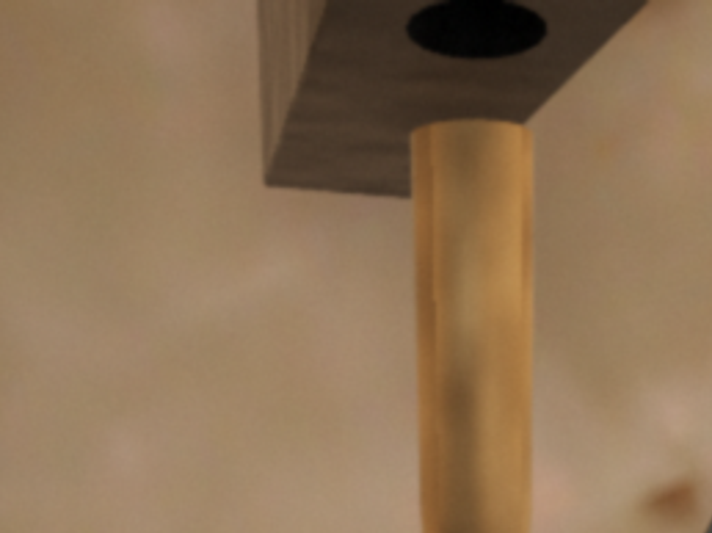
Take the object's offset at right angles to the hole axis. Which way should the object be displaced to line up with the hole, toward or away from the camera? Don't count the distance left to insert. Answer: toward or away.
toward
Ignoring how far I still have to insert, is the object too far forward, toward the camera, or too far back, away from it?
It's too far back.
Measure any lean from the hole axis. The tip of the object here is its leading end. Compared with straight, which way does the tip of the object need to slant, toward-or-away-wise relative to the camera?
Away from the camera
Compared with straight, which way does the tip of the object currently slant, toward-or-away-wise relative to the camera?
Toward the camera
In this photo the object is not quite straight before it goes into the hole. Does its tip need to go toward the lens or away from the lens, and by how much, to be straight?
Away from the lens, 5°
